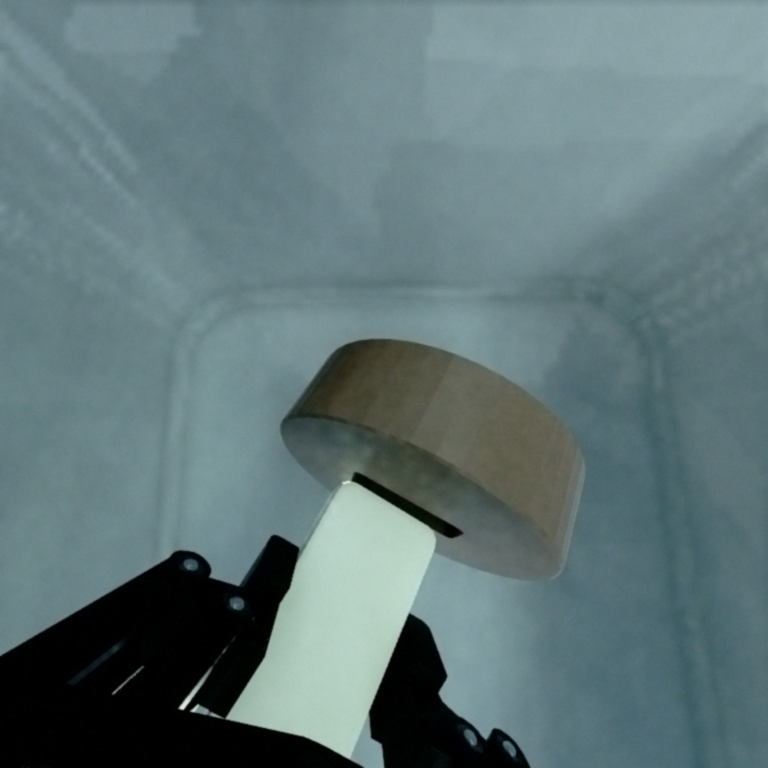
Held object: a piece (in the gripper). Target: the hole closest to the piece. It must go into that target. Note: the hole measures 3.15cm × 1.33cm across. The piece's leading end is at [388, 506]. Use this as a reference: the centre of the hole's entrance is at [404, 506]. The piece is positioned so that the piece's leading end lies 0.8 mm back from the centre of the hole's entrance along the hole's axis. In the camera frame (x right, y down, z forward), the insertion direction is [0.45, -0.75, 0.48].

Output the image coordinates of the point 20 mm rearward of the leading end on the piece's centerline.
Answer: [352, 578]
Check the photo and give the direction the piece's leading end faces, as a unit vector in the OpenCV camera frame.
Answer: [0.45, -0.76, 0.47]
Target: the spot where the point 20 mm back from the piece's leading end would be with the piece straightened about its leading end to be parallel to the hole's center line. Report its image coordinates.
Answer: [352, 578]
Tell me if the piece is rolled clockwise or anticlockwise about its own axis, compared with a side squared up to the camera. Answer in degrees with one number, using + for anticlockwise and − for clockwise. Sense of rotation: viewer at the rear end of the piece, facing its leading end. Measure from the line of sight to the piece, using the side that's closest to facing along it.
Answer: -12
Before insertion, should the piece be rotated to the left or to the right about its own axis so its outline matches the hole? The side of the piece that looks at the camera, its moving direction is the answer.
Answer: left
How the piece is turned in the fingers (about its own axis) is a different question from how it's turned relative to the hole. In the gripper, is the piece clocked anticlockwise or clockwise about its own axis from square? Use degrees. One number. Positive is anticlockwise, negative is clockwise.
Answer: 3
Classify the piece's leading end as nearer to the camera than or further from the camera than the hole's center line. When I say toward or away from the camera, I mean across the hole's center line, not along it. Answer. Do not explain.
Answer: further
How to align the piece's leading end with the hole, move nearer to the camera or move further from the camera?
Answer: nearer
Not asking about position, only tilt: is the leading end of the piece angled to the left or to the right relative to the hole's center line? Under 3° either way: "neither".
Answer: neither
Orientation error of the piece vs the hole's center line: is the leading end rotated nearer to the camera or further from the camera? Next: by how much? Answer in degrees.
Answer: 1° nearer
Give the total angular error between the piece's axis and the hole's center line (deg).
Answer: 1
